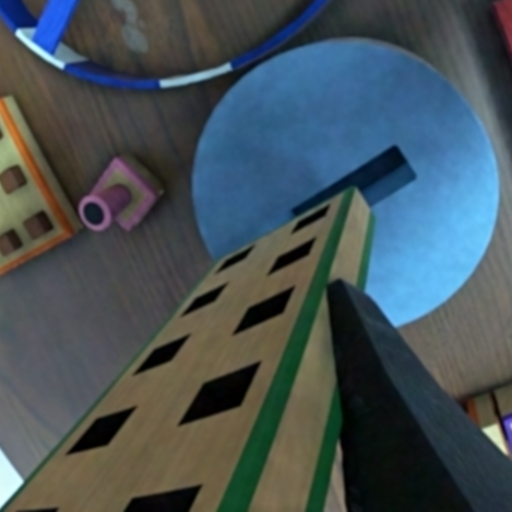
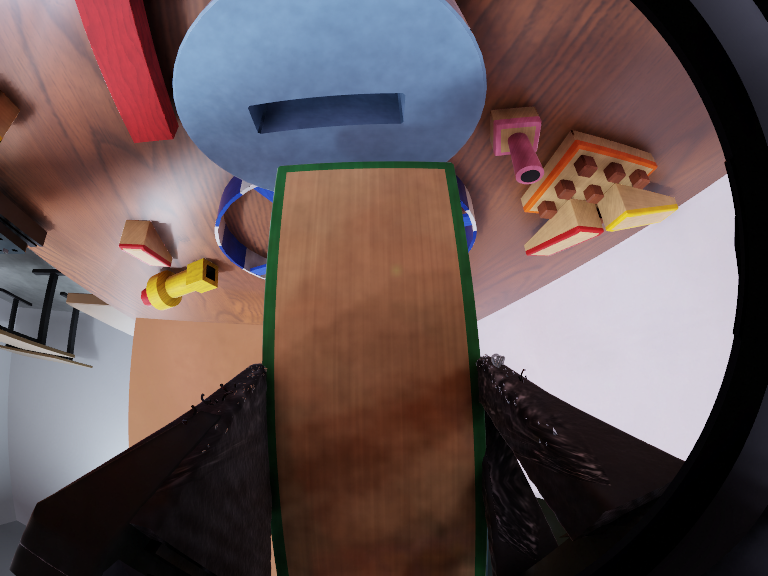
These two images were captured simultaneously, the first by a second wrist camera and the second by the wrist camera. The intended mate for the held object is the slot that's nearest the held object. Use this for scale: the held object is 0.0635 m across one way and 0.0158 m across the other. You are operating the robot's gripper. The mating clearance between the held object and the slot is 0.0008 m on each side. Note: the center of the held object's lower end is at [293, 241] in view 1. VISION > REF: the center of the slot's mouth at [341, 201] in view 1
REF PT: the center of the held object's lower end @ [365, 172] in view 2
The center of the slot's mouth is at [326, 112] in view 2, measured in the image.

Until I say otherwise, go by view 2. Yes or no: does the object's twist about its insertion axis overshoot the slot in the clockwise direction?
Yes
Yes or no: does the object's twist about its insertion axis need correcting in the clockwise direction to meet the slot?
No
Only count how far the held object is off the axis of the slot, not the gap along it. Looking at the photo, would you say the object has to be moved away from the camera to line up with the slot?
No
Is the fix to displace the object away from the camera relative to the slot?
No
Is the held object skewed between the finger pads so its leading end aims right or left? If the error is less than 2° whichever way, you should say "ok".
ok
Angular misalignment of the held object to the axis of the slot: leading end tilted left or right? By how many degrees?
0°
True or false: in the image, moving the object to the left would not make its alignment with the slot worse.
True
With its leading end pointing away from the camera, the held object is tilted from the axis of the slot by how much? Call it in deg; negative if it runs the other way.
-2
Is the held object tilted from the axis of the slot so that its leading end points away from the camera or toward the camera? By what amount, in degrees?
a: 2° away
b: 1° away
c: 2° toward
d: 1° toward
c
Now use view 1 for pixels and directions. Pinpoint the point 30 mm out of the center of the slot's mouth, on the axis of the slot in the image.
[335, 228]
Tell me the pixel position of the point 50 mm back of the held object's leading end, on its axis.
[259, 304]
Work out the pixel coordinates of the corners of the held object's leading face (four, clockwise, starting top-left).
[215, 259], [354, 183], [377, 219], [237, 292]
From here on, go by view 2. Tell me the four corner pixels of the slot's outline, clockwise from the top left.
[247, 106], [405, 93], [403, 123], [258, 134]
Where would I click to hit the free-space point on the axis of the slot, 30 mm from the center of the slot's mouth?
[321, 164]
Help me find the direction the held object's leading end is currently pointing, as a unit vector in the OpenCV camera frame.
[-0.04, -0.96, 0.29]
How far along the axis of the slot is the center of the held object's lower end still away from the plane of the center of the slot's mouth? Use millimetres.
31.8 mm
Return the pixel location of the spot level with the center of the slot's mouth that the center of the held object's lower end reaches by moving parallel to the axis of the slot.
[364, 116]
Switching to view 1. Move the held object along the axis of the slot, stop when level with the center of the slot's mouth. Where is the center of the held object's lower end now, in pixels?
[305, 212]
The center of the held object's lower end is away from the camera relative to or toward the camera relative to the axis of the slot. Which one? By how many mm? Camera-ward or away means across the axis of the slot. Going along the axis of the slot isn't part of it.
Away, 10.0 mm
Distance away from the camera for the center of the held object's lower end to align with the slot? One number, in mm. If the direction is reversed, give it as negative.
-10.0
